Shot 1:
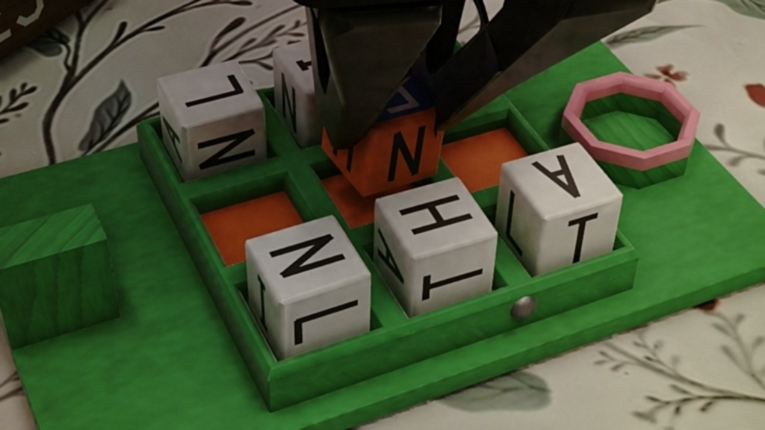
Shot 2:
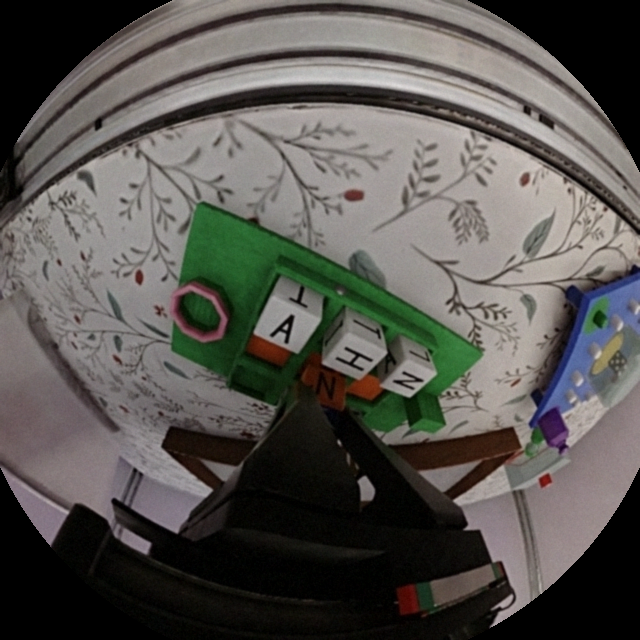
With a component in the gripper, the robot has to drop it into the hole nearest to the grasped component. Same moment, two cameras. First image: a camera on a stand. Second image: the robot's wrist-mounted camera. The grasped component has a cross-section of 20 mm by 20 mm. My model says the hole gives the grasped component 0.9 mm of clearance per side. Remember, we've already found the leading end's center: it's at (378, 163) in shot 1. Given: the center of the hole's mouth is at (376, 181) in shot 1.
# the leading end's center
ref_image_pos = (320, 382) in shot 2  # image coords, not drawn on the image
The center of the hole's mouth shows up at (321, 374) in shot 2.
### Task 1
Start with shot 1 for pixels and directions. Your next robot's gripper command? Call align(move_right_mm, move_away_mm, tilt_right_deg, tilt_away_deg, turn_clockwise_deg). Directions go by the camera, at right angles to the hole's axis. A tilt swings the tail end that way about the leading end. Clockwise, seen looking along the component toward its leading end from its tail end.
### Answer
align(-0.4, 0.2, -5, -2, 6)
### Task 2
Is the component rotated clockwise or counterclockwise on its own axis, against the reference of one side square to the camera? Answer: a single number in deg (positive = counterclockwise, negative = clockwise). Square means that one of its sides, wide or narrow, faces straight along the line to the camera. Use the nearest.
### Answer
35
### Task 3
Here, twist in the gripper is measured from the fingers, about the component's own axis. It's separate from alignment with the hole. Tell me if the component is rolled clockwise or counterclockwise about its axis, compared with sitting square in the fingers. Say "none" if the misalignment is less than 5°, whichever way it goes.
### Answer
counterclockwise
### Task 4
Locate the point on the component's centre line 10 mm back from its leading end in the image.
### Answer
(383, 128)
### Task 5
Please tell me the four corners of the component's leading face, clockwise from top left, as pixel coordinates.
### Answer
(318, 148), (393, 128), (438, 177), (362, 200)
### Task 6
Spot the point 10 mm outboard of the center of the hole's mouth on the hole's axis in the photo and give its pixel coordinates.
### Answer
(377, 148)
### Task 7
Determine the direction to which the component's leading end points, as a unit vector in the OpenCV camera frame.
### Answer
[-0.11, 0.75, 0.65]
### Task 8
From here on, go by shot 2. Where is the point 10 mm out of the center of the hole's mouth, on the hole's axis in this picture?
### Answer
(320, 389)
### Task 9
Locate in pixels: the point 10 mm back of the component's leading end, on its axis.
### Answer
(317, 397)
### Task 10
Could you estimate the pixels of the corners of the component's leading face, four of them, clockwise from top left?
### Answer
(309, 362), (347, 377), (330, 399), (295, 386)
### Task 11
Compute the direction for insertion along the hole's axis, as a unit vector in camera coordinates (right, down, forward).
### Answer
[0.06, -0.57, 0.82]
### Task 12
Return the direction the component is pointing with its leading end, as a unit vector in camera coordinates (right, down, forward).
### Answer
[0.14, -0.53, 0.84]
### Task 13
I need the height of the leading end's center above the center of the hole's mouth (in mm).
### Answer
5.9
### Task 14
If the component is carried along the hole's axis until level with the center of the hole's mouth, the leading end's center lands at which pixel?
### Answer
(321, 373)
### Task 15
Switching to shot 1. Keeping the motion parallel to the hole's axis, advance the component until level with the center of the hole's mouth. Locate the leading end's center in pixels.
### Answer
(377, 182)
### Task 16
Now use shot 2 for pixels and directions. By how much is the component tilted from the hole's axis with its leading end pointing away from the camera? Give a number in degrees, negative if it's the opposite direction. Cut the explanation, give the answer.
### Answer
2
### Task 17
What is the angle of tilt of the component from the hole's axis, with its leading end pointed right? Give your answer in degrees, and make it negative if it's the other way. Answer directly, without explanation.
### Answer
5
